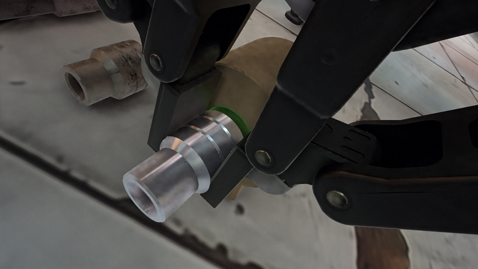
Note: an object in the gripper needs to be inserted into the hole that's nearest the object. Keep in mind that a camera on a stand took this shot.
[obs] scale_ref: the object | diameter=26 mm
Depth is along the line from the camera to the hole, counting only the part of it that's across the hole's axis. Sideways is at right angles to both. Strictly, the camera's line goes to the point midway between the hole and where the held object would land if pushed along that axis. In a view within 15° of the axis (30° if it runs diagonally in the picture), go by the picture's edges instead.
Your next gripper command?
Move the object 2.8 mm away from the camera. Then guide it straight in.
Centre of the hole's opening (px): (226, 132)
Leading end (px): (221, 135)
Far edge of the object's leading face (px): (208, 146)
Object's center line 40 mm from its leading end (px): (147, 195)
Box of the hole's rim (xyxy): [204, 106, 251, 156]
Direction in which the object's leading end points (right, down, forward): [0.56, -0.49, 0.67]
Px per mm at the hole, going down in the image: 2.1
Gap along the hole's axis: 5.8 mm
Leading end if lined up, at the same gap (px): (219, 139)
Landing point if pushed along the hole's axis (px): (229, 129)
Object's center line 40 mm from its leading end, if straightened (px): (148, 196)
